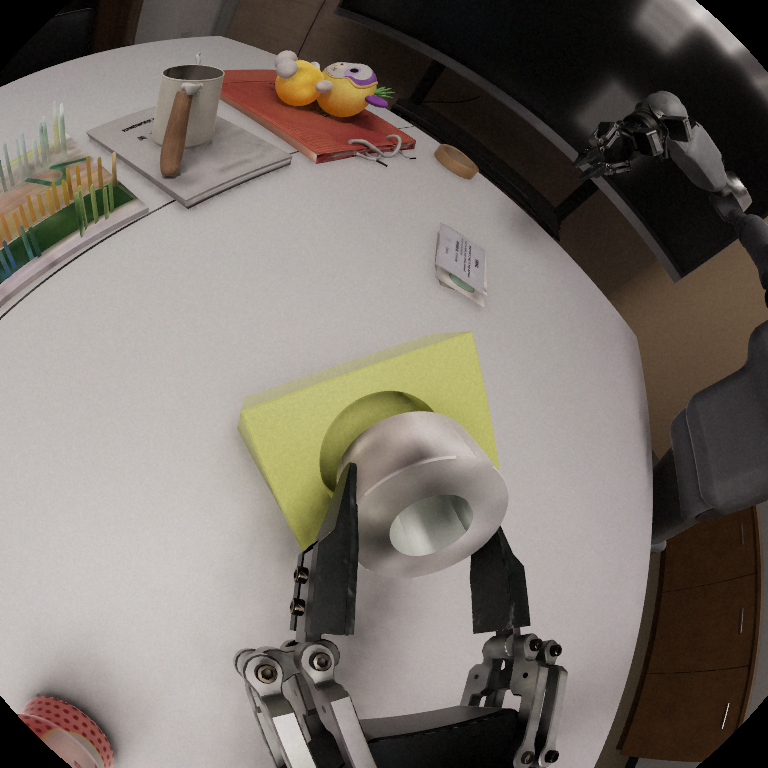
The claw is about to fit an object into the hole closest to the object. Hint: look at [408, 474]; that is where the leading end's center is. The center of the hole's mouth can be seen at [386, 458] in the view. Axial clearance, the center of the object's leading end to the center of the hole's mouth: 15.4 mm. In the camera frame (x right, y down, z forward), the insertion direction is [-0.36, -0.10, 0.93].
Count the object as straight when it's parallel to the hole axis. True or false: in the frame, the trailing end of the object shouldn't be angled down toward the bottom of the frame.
True

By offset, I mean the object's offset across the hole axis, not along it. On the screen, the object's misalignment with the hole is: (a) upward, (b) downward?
(b) downward
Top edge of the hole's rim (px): [387, 390]
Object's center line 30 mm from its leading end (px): [430, 522]
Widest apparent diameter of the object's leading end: 143 px
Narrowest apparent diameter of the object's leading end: 108 px
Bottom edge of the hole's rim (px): [386, 518]
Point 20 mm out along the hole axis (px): [404, 472]
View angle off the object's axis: 41 deg
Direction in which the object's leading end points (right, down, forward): [-0.21, -0.38, 0.90]
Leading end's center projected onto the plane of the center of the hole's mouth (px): [395, 463]
